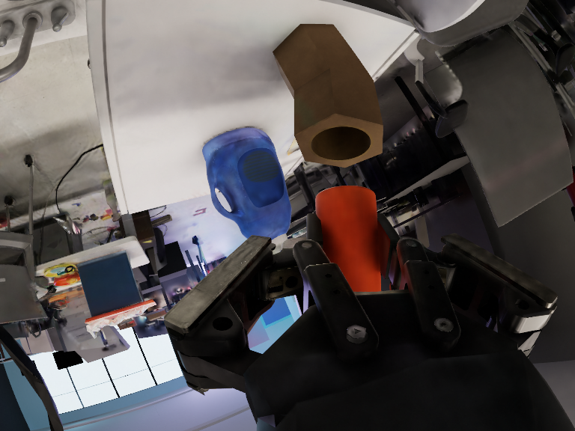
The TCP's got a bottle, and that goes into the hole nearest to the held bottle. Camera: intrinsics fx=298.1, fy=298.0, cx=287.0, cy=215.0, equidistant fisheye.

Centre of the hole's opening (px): [341, 144]
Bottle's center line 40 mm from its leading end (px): [348, 265]

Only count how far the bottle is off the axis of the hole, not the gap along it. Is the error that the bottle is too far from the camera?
Yes

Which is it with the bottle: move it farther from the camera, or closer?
Move it closer to the camera, 2.3 mm.
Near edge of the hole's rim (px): [339, 126]
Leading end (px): [345, 195]
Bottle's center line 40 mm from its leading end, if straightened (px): [349, 264]
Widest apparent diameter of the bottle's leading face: 60 px
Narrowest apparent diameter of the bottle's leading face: 20 px
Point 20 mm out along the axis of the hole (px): [343, 173]
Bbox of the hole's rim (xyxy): [311, 126, 370, 160]

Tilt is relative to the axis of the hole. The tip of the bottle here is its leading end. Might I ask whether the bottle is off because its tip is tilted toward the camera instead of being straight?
Yes

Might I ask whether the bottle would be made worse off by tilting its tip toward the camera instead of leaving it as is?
Yes
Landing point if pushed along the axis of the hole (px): [341, 146]

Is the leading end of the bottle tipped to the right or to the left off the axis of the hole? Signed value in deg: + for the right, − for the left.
1

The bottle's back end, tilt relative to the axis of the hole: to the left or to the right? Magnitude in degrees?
Left, 1°
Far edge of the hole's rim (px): [342, 160]
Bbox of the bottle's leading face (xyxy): [315, 184, 375, 205]
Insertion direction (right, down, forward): [0.01, -0.94, 0.35]
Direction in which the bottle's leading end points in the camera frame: [0.01, -0.96, 0.28]
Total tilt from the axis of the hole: 4°
